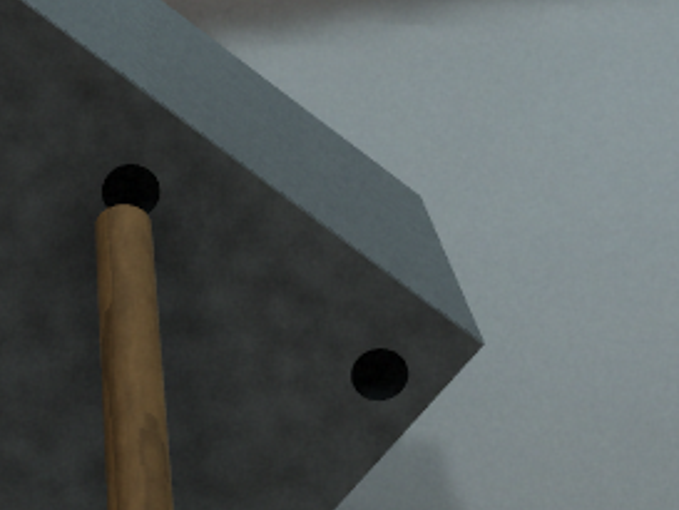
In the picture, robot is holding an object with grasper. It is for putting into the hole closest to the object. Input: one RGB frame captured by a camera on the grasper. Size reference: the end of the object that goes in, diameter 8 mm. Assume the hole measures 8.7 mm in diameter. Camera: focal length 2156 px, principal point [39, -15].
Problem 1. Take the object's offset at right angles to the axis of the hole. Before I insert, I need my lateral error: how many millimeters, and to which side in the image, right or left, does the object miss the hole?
1.5 mm, left
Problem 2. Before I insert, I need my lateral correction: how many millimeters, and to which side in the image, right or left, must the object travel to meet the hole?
1.5 mm, right
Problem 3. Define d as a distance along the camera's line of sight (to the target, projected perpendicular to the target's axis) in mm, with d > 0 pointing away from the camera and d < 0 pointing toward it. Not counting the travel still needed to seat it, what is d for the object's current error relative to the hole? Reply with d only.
-2.7
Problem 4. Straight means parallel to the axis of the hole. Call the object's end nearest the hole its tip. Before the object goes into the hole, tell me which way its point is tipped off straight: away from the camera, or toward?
Toward
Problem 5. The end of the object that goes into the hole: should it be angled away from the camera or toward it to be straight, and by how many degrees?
Away from the camera, 17°
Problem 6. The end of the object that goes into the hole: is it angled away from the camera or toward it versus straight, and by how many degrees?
Toward the camera, 17°
